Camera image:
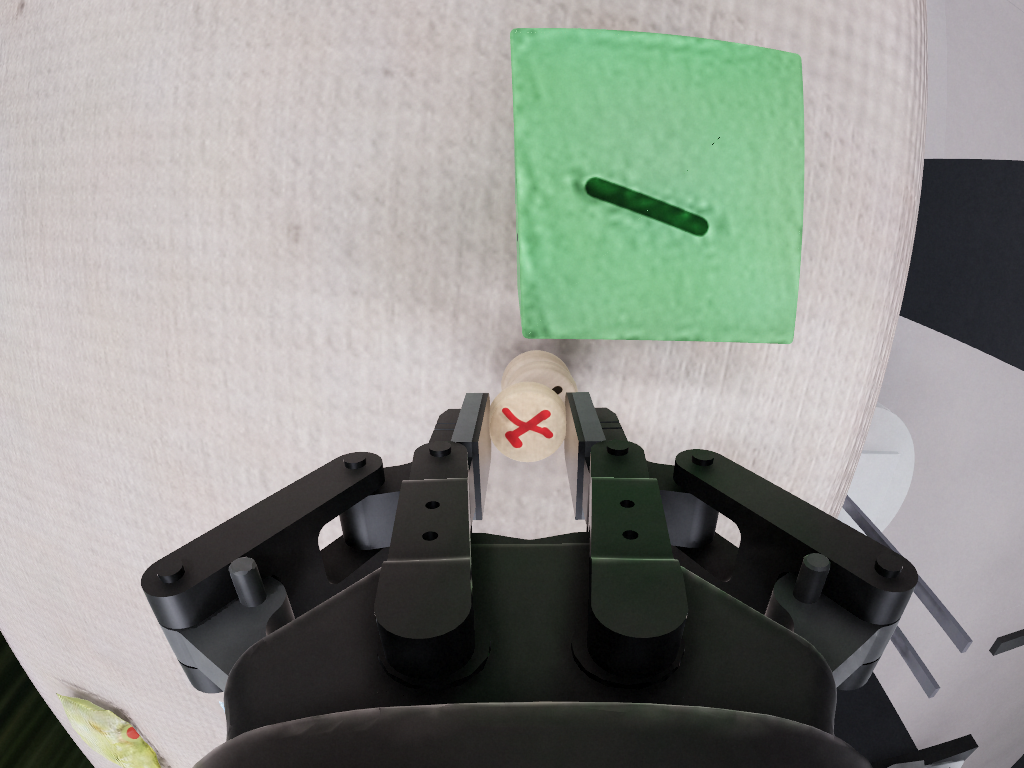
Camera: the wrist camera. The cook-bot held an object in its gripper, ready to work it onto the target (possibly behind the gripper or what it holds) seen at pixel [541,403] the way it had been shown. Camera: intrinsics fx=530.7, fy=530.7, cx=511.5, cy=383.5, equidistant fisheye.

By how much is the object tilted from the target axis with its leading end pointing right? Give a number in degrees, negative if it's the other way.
0
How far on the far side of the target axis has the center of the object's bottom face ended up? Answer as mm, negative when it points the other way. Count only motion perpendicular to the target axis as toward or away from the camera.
2
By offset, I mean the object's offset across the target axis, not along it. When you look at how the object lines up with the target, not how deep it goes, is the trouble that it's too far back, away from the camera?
Yes
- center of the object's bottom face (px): [527, 415]
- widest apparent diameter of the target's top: 72 px
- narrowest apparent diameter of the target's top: 66 px
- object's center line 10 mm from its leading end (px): [527, 428]
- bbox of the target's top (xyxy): [505, 368, 577, 436]
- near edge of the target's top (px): [540, 368]
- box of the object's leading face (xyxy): [490, 380, 565, 449]
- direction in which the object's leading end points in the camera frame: [0.02, -0.33, 0.94]
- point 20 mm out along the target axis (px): [543, 429]
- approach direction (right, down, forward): [0.02, -0.34, 0.94]
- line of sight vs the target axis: 22 degrees
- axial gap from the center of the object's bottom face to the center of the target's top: 6 mm
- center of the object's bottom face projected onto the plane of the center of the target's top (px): [527, 408]
